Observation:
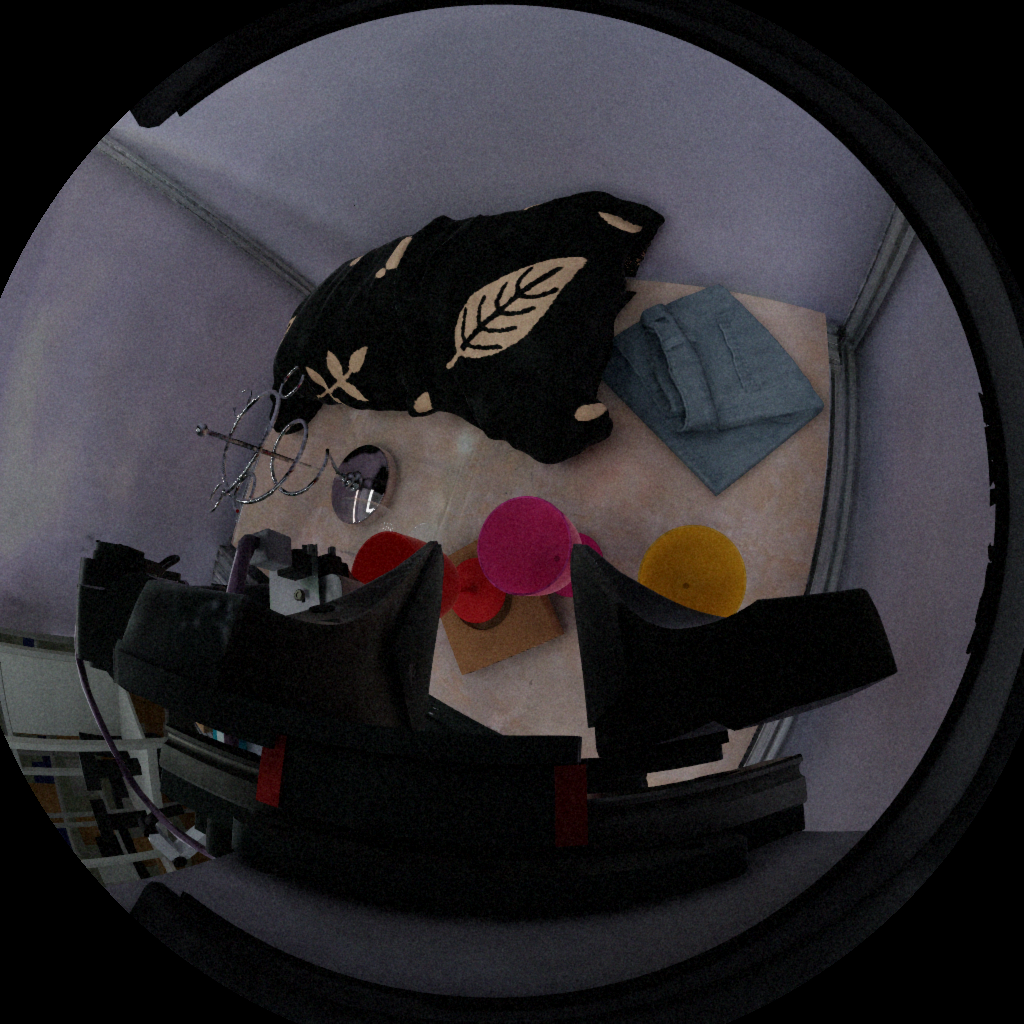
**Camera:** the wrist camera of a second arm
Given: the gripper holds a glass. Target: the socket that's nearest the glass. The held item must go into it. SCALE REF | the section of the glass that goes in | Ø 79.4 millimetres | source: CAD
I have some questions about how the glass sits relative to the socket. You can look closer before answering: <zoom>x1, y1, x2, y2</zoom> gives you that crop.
<zoom>410, 500, 550, 640</zoom>
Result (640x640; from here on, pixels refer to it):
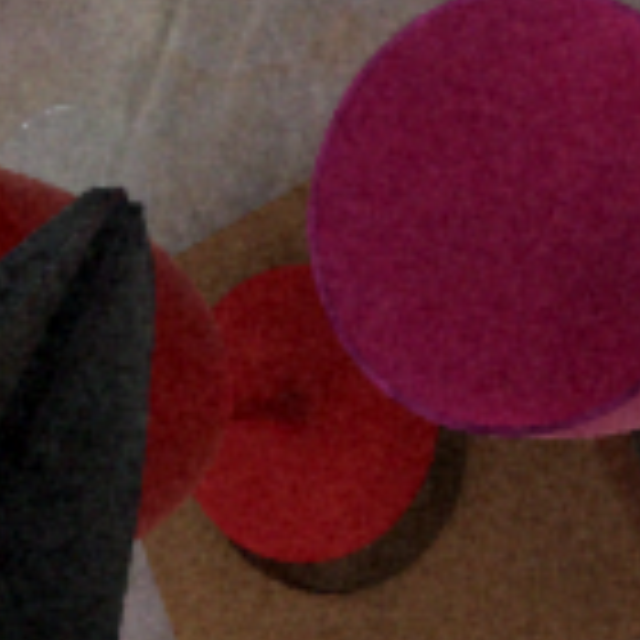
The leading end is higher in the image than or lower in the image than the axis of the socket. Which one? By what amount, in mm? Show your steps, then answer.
Leading end at (302, 412), socket at (326, 443)
Gap along the axis ≈ 12.0 mm
Pushed straight in, it lands at (323, 414)
Its miss has a component of 28.7 px up in the image
Scale that way ≈ 3.69 px/mm
Offset = 28.7 / 3.69 = 7.8 mm
Final answer: 7.8 mm higher
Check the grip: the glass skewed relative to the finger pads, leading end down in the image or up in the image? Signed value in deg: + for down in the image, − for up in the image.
-1
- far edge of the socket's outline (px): (197, 433)
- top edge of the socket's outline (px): (336, 293)
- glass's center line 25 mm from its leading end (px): (255, 407)
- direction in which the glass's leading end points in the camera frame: [0.39, 0.23, 0.89]
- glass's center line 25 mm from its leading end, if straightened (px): (255, 408)
